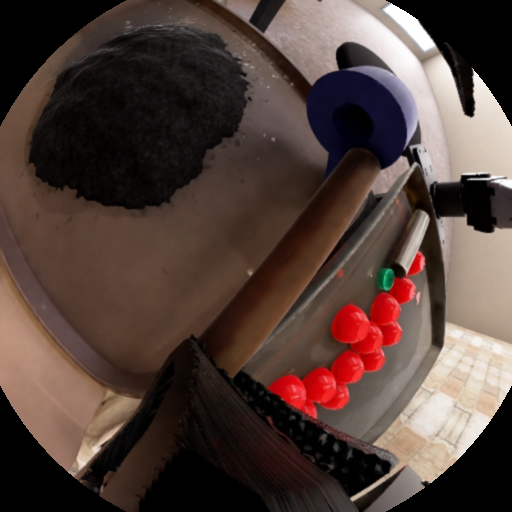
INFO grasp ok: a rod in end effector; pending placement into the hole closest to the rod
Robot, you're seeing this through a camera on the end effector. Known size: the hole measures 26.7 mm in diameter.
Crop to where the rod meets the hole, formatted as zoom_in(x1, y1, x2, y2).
zoom_in(220, 30, 450, 260)
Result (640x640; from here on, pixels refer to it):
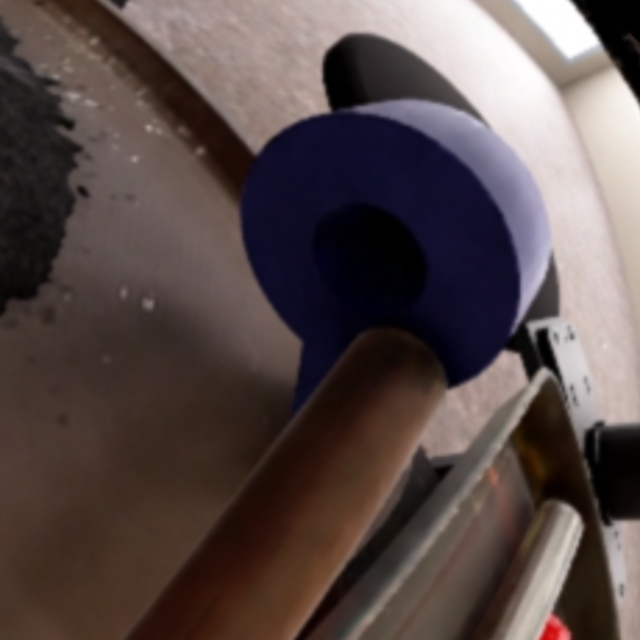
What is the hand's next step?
Swing the rod's tail end 5° toward the top of the picture, pivoting on its leading end. Shift the rod 22 mm toward the top of the picture and 13 mm nearer to the camera. Then slide it straight in.
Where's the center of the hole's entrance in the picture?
[367, 261]
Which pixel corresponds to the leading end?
[398, 370]
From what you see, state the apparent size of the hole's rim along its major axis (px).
128
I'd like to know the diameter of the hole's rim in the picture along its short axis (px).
97
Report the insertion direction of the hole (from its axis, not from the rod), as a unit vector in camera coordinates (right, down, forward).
[0.69, -0.69, 0.19]
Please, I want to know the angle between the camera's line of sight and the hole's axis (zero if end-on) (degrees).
32
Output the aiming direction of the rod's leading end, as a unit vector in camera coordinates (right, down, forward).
[0.63, -0.75, 0.21]
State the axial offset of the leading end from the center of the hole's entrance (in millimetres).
3
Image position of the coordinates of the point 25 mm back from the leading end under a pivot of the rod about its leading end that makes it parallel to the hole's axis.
[349, 426]
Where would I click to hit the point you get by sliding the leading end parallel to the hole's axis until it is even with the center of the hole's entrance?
[404, 364]
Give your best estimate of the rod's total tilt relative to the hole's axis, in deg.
5
